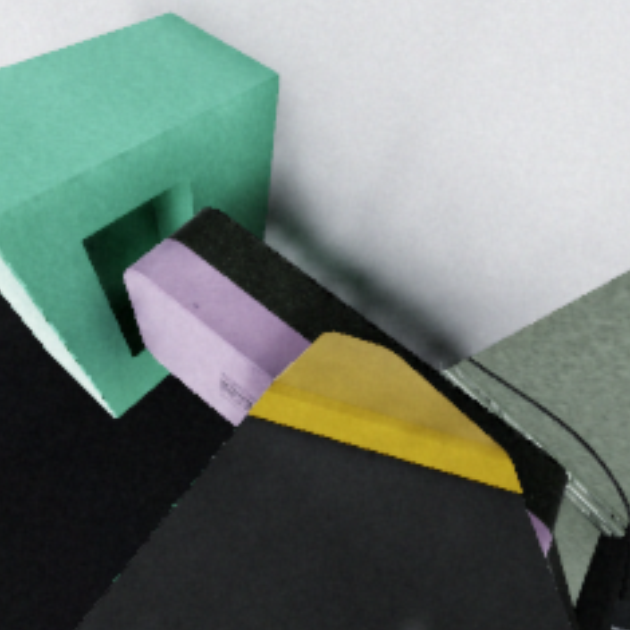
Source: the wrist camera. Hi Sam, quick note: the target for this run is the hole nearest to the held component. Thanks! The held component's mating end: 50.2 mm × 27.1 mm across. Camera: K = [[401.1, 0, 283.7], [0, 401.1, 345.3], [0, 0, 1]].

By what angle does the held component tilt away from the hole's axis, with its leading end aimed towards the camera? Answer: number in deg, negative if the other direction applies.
+6
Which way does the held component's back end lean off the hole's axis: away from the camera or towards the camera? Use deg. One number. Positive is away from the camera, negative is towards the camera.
+6
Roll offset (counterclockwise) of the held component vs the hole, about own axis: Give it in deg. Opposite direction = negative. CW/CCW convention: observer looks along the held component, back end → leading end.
+1
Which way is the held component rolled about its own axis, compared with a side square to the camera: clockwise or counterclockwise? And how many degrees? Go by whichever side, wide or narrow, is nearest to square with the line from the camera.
24° clockwise
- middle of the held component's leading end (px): (166, 280)
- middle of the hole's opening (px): (157, 280)
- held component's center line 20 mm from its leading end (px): (219, 322)
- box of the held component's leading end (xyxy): [120, 209, 199, 337]
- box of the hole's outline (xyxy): [80, 175, 202, 358]
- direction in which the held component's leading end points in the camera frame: [-0.78, -0.61, 0.14]
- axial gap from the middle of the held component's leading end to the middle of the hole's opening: 2.4 mm
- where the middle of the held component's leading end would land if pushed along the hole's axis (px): (161, 276)
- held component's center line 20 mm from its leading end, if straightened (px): (216, 321)
